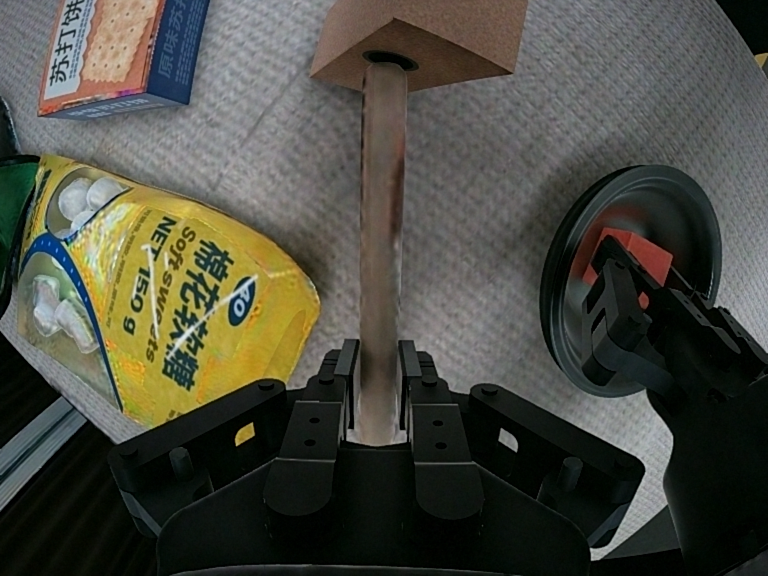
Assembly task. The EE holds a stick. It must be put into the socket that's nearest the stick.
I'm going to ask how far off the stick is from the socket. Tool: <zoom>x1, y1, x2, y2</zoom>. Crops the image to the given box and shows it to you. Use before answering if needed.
<zoom>290, 10, 500, 220</zoom>
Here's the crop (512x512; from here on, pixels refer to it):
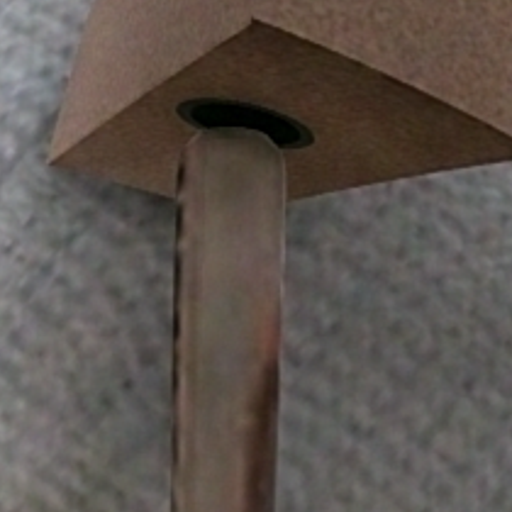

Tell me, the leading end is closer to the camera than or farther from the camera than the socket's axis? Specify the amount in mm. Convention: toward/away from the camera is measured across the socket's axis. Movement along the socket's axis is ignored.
1 mm farther

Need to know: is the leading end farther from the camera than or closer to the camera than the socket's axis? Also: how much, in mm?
1 mm farther

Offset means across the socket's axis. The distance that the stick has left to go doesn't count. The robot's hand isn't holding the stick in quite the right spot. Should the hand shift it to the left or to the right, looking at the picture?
It should shift it to the right.

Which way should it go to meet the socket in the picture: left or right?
Right

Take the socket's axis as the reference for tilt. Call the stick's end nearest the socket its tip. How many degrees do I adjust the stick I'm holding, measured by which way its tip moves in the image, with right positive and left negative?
12°

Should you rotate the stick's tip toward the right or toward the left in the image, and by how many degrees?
Toward the right, 12°

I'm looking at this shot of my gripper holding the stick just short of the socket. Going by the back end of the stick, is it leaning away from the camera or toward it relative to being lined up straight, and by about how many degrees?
Toward the camera, 2°

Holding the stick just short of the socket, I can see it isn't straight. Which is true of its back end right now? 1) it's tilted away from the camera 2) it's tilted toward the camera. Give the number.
2
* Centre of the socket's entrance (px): (245, 124)
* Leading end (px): (231, 137)
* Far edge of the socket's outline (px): (241, 139)
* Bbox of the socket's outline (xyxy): [189, 103, 300, 144]
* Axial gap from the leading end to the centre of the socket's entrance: 2 mm
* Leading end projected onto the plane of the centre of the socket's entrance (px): (235, 124)
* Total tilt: 12°
